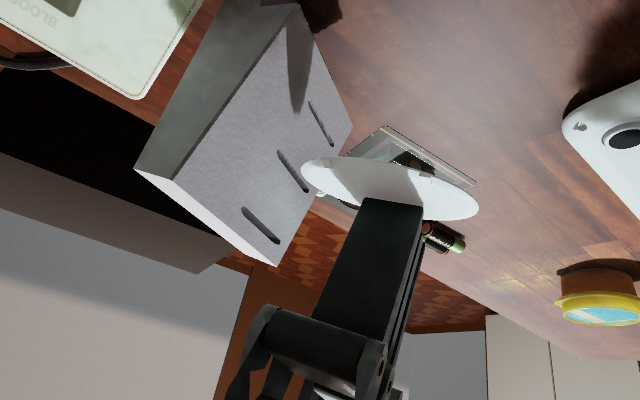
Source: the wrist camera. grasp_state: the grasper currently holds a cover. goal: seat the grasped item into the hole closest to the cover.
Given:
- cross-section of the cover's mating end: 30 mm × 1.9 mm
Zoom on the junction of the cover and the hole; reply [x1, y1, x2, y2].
[220, 0, 560, 340]
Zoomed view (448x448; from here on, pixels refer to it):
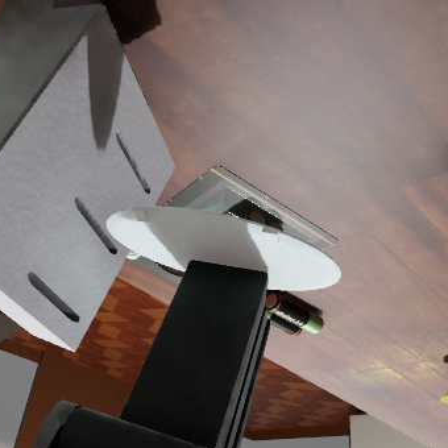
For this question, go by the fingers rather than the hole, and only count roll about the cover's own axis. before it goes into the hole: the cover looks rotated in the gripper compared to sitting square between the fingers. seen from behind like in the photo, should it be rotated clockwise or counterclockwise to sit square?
clockwise
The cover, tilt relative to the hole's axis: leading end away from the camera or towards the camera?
Towards
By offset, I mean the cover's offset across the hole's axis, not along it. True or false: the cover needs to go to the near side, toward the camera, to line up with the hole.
False
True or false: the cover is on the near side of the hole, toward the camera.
True
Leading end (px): (108, 229)
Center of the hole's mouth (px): (97, 228)
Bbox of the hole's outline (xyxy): [75, 197, 116, 254]
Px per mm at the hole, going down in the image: 3.1
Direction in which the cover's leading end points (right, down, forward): [-0.89, -0.20, 0.41]
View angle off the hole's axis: 52 degrees
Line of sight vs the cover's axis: 62 degrees
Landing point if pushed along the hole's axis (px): (93, 226)
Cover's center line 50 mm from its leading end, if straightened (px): (260, 262)
